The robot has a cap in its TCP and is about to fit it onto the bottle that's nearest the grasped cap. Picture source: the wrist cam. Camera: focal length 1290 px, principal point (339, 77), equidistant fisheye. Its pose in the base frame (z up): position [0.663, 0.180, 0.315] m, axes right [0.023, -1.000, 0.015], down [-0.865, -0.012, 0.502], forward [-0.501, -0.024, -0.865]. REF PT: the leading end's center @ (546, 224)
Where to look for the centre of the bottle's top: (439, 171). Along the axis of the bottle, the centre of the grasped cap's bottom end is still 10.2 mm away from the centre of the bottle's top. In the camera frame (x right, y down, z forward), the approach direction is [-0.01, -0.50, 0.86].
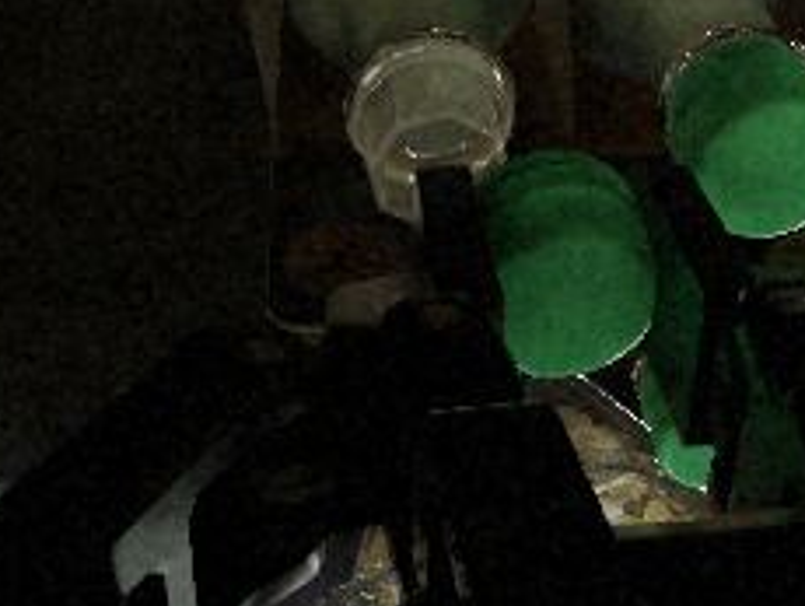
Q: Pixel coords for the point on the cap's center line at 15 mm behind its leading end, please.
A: (563, 293)
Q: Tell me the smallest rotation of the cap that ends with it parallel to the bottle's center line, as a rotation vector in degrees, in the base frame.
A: [0, 0, 0]
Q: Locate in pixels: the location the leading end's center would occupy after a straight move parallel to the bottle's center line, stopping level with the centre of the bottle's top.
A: (535, 182)
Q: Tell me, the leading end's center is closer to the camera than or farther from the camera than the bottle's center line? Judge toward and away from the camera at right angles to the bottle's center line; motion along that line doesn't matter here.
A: farther
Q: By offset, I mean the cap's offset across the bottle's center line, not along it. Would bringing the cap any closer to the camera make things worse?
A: No
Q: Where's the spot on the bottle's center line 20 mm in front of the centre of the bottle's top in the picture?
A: (451, 258)
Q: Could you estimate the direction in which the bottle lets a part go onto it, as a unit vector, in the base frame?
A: [0.00, 0.00, -1.00]
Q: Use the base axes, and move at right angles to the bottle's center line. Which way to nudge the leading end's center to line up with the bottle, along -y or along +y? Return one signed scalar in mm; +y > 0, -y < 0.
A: 14.2
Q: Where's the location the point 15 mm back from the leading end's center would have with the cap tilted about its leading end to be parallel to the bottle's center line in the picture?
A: (562, 293)
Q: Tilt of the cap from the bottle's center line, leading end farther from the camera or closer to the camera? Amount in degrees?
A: 0°
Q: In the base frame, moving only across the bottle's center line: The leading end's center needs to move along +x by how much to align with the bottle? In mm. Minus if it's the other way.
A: 1.8
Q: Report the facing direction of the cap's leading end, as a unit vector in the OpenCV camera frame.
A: [-0.02, -0.50, 0.87]
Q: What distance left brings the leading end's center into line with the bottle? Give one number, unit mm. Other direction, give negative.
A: 13.3
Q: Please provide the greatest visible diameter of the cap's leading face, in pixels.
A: 181 px
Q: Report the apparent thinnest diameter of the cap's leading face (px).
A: 143 px
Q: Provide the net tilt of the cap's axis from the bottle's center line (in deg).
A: 0°
